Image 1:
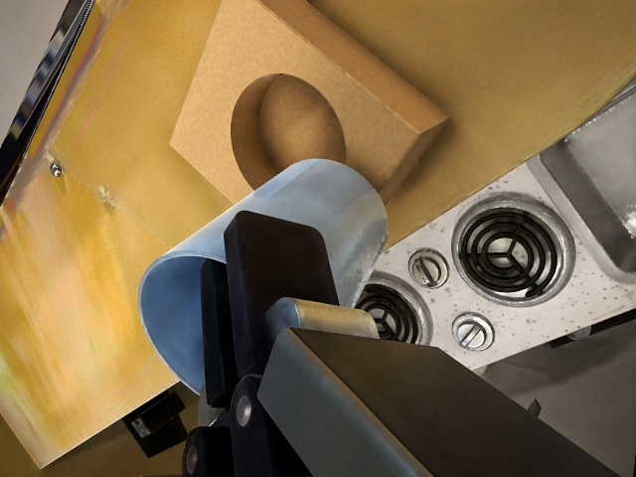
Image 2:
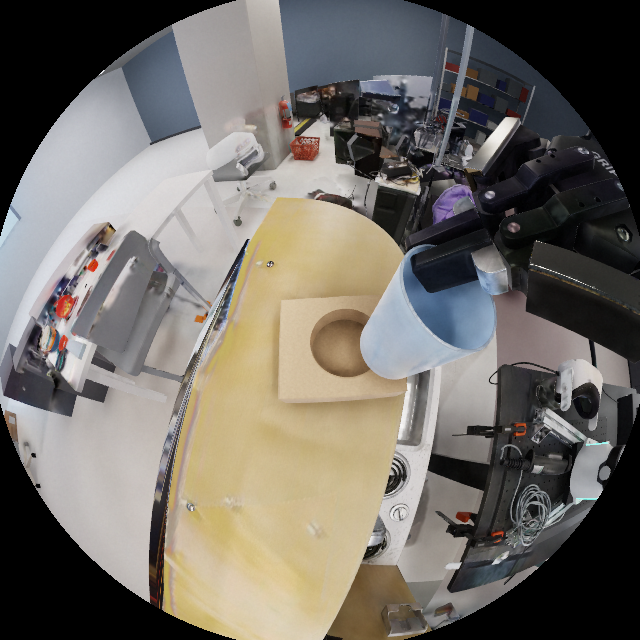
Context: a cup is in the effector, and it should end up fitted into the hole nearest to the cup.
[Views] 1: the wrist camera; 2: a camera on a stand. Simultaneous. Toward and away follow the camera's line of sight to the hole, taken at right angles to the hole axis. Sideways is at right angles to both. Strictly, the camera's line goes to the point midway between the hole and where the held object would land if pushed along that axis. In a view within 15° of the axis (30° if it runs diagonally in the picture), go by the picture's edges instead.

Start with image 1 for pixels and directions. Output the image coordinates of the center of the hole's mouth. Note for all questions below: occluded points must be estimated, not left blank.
(284, 145)

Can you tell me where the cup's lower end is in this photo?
(328, 217)

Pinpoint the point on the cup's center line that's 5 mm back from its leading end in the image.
(322, 224)

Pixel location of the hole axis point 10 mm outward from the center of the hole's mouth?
(267, 152)

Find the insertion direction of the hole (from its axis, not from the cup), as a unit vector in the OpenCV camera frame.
[0.52, -0.36, 0.77]

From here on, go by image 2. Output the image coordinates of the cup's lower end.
(391, 346)

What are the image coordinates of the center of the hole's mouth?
(346, 341)

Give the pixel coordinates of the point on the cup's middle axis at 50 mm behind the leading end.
(435, 309)

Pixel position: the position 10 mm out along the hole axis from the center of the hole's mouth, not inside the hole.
(347, 335)

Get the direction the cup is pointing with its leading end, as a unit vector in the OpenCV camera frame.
[-0.12, 0.42, 0.90]

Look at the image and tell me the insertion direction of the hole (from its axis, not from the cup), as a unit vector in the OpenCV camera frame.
[0.05, 0.44, 0.90]

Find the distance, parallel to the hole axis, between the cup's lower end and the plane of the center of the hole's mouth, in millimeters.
4 mm

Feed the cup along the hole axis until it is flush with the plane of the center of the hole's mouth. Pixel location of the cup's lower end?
(389, 348)

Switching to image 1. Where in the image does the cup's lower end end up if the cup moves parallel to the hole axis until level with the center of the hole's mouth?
(334, 213)

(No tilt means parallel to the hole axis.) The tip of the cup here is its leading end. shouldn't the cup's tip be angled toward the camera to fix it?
yes

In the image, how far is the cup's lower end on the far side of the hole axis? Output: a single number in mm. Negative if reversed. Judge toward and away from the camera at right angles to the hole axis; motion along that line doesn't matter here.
-6

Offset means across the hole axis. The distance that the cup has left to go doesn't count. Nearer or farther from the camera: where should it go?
farther

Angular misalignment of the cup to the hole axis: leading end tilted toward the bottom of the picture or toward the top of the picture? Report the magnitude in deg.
Up, 9°

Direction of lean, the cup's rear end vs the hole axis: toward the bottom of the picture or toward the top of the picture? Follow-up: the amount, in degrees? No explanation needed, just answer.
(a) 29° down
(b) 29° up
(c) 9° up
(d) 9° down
d

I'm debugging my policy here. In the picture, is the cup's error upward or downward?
Downward

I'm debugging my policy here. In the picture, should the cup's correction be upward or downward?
Upward
